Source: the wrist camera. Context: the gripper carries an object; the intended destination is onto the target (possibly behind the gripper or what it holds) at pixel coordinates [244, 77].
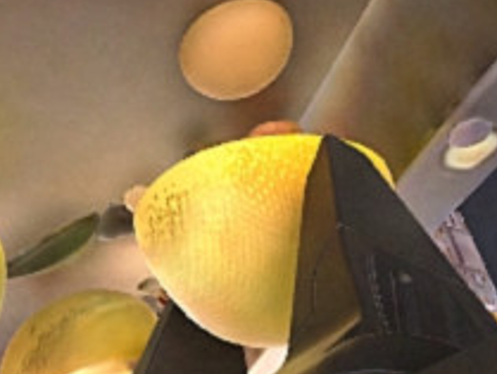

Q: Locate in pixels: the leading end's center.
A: (269, 208)
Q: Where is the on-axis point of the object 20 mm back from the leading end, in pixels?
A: (292, 290)
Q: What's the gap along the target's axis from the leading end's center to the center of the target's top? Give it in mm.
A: 41.6 mm
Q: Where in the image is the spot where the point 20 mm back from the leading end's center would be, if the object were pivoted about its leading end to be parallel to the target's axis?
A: (290, 287)
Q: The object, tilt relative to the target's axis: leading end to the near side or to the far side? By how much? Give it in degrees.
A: near side, 4°
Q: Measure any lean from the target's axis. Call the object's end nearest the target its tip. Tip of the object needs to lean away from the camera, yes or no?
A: Yes
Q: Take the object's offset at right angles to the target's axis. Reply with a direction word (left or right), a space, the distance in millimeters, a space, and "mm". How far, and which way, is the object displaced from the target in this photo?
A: left 2.1 mm
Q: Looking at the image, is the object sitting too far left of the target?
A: Yes
